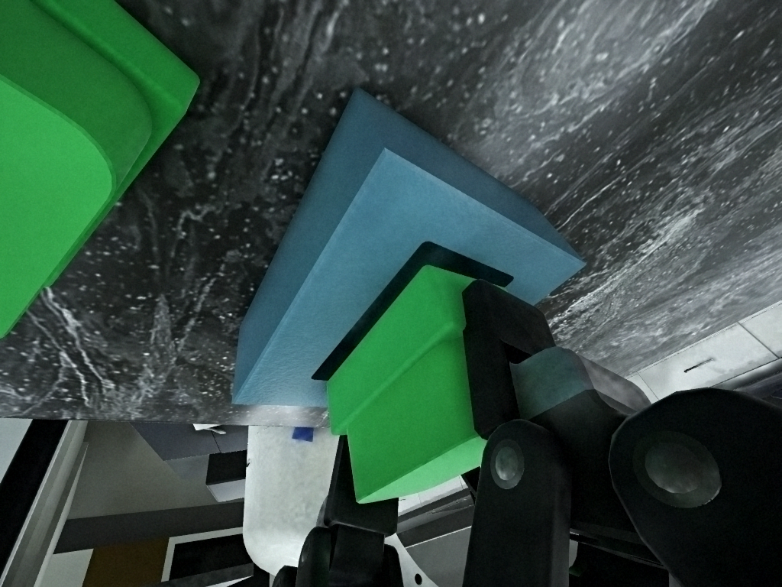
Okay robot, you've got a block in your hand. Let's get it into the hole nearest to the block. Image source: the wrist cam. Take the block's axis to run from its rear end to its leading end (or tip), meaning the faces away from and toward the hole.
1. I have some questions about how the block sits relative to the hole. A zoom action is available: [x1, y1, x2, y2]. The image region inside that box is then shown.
[240, 160, 600, 520]
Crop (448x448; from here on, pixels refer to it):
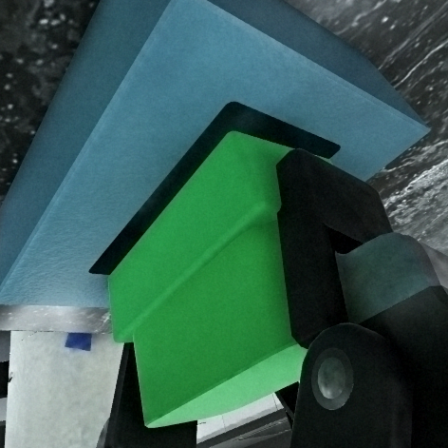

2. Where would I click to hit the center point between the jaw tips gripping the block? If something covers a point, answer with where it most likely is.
(232, 242)

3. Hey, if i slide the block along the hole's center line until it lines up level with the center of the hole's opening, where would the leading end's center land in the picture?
(207, 222)

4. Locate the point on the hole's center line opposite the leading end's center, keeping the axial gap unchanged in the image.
(204, 217)

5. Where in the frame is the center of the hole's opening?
(203, 215)

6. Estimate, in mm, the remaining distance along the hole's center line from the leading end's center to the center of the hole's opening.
0.7 mm

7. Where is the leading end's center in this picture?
(207, 224)

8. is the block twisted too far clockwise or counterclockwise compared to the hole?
counterclockwise

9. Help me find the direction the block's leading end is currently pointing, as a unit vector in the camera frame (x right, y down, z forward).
[-0.22, -0.75, 0.62]

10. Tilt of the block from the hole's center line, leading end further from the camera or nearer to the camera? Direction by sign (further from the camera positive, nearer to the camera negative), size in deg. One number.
-1

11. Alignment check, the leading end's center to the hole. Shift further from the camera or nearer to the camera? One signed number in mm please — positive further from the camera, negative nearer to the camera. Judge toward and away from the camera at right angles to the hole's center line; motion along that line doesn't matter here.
-3.8

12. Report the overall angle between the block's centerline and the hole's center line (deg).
1°
